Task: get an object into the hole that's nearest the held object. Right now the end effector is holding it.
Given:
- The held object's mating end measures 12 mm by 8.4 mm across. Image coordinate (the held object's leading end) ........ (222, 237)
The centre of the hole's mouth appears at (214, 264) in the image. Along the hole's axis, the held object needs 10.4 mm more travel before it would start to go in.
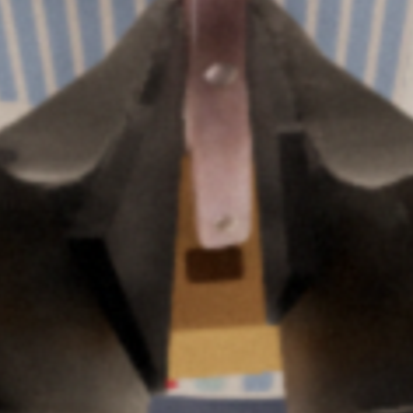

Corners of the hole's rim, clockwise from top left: (183, 249), (241, 245), (246, 279), (186, 284)
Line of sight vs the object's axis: 34 degrees
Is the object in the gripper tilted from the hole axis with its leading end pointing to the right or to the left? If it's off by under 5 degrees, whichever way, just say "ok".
ok
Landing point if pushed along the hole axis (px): (222, 263)
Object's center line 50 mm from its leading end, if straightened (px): (220, 73)
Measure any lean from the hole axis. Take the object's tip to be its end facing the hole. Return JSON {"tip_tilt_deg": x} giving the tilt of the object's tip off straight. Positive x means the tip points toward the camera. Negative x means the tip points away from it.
{"tip_tilt_deg": -4}
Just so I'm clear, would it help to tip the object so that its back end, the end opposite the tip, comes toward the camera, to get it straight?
No
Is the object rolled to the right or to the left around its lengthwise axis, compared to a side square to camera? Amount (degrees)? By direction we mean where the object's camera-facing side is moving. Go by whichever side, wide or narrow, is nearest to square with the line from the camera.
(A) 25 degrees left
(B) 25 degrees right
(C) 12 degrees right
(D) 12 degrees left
C
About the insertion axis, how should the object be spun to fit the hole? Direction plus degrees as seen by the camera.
CW 8°
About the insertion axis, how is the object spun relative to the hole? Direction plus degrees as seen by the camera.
CCW 8°
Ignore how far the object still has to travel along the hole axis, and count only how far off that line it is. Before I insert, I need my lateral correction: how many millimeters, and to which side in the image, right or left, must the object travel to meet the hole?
1.9 mm, left
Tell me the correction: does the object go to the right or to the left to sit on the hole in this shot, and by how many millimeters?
To the left, 1.9 millimeters
